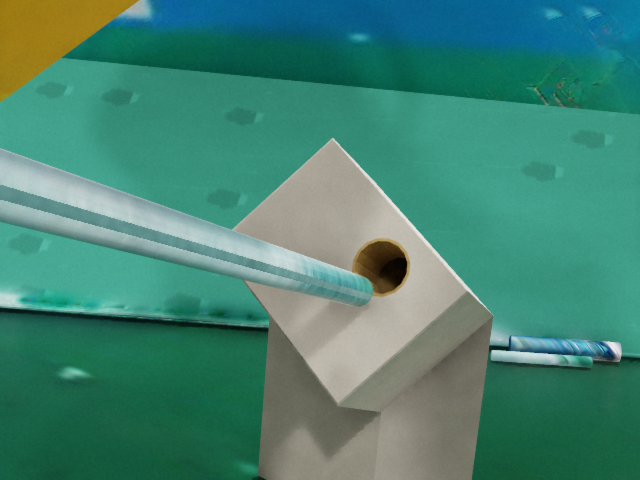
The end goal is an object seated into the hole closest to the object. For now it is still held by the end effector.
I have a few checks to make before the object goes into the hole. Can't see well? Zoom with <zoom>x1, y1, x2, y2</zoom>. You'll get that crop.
<zoom>270, 220, 450, 400</zoom>
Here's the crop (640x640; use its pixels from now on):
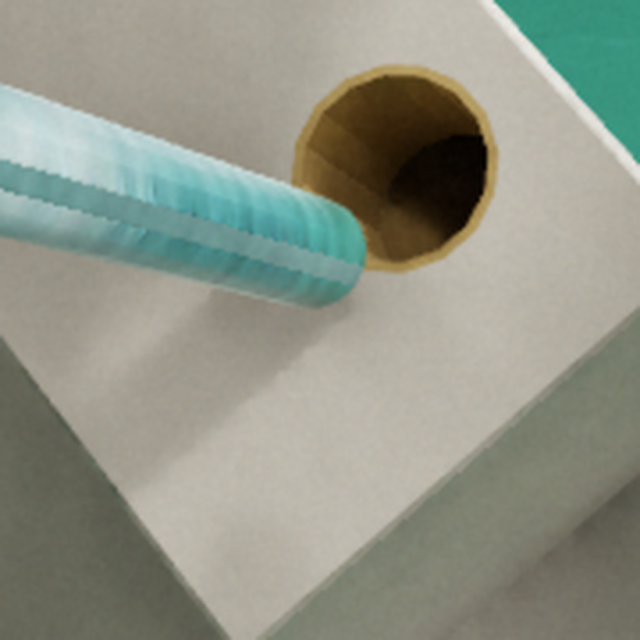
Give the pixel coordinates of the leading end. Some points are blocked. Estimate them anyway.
[313, 253]
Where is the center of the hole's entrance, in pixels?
[394, 167]
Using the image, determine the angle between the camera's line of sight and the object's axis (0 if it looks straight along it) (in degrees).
19°
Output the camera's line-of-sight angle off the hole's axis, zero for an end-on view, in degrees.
19°
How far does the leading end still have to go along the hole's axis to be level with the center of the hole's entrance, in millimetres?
4 mm
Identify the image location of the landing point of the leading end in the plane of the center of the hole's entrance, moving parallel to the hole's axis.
[328, 262]
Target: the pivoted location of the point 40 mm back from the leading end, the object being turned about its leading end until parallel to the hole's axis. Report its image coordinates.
[103, 132]
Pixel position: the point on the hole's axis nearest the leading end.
[379, 157]
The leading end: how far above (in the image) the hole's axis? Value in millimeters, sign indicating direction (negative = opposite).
-6
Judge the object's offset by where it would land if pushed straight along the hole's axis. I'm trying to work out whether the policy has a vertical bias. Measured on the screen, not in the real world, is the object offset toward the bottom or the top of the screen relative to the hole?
Bottom
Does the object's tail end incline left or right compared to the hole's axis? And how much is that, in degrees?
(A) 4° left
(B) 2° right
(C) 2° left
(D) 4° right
C
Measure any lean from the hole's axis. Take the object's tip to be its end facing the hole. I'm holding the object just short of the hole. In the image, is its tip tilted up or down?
Up
